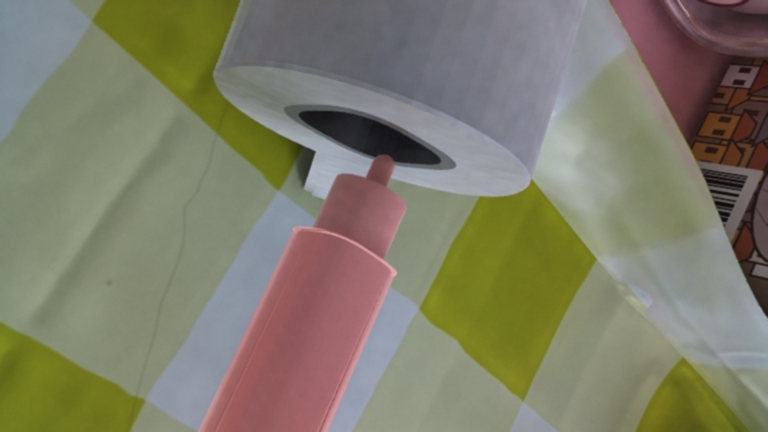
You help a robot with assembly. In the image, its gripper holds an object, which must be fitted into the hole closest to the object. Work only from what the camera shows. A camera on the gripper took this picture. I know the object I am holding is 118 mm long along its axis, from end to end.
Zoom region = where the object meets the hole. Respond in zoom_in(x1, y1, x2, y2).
zoom_in(200, 22, 610, 432)
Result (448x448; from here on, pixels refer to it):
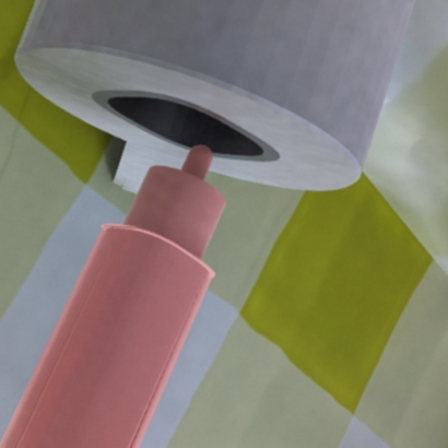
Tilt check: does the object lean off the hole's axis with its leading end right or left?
Right
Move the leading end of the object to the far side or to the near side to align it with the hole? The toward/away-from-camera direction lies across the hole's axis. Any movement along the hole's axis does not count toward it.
Near side
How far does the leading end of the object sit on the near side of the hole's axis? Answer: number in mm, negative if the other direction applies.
-1.9
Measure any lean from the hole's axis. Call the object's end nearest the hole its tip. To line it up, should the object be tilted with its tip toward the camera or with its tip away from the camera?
Tilt it 8° with its tip toward the camera.
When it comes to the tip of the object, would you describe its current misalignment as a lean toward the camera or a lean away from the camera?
Away
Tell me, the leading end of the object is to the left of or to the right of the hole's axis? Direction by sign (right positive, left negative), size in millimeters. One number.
3.4
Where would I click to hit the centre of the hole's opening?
x=185, y=127
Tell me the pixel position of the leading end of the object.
x=205, y=146
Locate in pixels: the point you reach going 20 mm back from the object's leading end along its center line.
x=145, y=278
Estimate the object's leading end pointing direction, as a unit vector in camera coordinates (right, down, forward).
[0.39, -0.88, 0.29]
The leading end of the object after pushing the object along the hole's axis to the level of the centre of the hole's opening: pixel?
x=207, y=138
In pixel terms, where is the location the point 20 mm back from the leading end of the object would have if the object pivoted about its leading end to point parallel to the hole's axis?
x=157, y=286
